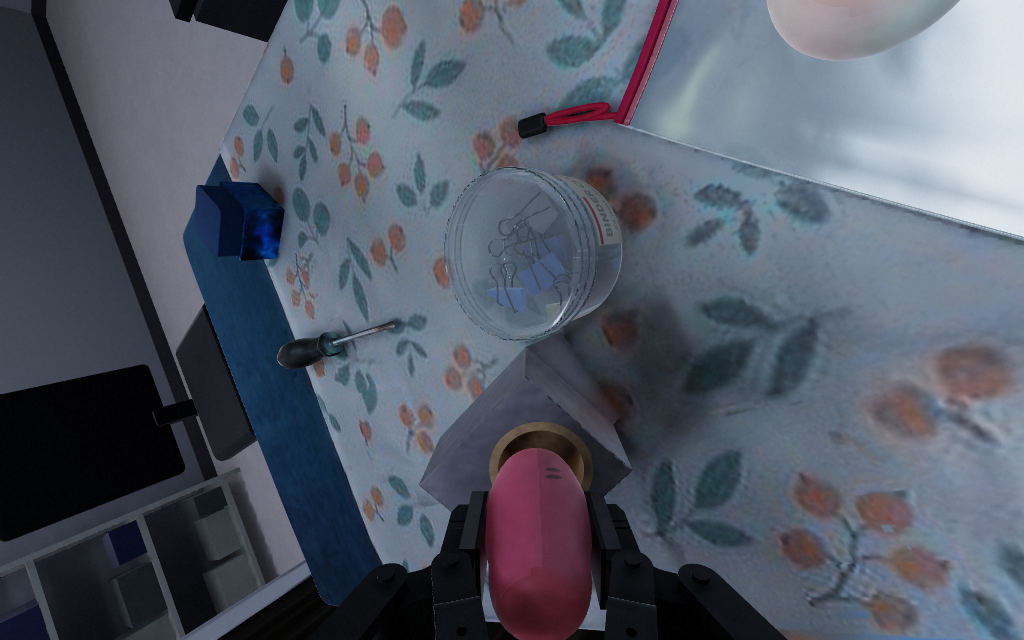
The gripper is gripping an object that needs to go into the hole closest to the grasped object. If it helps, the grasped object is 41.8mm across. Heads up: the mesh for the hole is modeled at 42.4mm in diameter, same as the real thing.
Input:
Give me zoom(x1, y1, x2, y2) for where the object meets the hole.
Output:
zoom(400, 310, 730, 640)
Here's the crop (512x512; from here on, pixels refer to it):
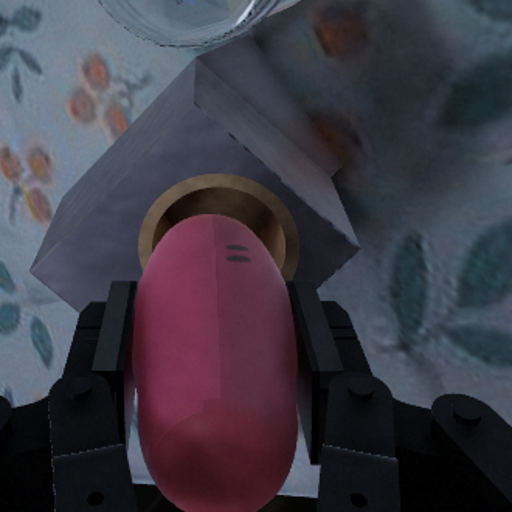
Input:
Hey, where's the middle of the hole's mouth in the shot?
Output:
(218, 248)
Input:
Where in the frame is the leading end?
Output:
(210, 265)
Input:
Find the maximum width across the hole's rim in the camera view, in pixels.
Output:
133
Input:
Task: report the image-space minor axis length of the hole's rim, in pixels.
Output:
121
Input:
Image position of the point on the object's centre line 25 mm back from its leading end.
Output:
(212, 319)
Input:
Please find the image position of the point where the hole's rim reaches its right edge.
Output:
(285, 247)
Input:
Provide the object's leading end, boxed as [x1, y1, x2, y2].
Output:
[153, 212, 267, 316]
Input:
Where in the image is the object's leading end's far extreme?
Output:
(211, 316)
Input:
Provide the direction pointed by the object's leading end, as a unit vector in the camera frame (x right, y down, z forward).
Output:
[0.03, -0.20, 0.98]
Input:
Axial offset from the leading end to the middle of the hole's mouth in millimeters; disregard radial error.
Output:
16.3 mm
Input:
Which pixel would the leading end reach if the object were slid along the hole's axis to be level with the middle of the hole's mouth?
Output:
(209, 236)
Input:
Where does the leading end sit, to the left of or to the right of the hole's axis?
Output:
Left
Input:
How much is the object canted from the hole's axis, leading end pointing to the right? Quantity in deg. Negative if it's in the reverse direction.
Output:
-0.8
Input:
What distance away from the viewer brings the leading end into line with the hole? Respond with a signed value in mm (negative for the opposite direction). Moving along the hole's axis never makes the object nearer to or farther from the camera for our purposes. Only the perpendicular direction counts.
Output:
+4.2
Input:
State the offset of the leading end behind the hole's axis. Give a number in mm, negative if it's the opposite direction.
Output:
-4.2
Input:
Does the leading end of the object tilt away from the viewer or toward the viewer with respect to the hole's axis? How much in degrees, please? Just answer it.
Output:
0.3° toward
